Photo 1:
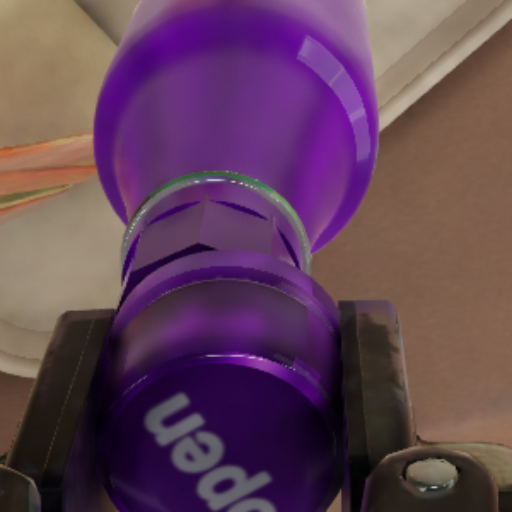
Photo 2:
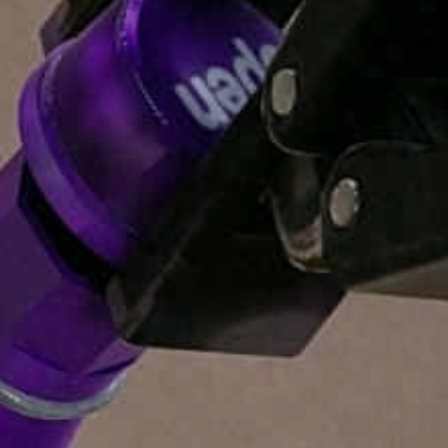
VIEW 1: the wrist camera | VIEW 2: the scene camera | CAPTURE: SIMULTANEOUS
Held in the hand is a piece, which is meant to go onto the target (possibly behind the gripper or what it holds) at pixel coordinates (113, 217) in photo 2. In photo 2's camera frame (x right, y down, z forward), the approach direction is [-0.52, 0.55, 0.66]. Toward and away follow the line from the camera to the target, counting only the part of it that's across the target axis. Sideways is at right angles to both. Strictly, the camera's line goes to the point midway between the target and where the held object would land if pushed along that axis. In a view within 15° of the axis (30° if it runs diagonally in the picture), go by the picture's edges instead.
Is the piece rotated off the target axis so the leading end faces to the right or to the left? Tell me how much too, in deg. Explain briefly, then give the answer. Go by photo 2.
Leading end at (130, 170)
10 mm back along its center line: (188, 118)
If it were straight, that would be at (181, 117)
The difference has a component of 6.1 px to the right
At about 9.67 px/mm, that's 6.1 / 9.67 = 0.6 mm
Its back end leans asin(0.6 / 10) = 3° that way, so its leading end points to the left
=> Left, 3 deg
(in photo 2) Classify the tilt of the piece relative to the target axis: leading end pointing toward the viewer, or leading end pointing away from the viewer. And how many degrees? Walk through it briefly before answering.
Leading end at (130, 170)
10 mm back along its center line: (188, 118)
If it were straight, that would be at (181, 117)
The difference has a component of 4.8 px away from the viewer
At about 6.23 px/mm, that's 4.8 / 6.23 = 0.8 mm
Its back end leans asin(0.8 / 10) = 5° that way, so its leading end points toward the viewer
=> Toward, 5 deg
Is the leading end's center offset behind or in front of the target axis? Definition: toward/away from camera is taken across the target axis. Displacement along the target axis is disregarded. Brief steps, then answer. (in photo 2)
Photo 2: leading end at (130, 170), target at (113, 217)
Photo 1: leading end at (229, 355), target at (204, 333)
Let g be the gap along the axis, d the offset away from photo 2's camera, and s the offset to the right in photo 2
s ≈ -2.0 mm
In photo 2 it looks 4.8 mm out along the axis: 0.75 g + 0.66 d = 4.8
In photo 1 it looks 3.4 mm across the axis (right is positive): 0.82 d - 0.57 s = 3.4
Solving: g = 4.0 mm, d = 2.8 mm
=> Behind
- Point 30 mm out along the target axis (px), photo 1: (179, 496)
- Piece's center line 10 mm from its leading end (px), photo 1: (225, 413)
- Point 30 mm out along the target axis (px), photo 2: (266, 56)
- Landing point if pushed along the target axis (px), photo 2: (111, 192)
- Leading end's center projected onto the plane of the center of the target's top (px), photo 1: (232, 337)
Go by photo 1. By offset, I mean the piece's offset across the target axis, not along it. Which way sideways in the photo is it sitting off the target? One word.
right
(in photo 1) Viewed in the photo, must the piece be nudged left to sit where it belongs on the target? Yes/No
Yes
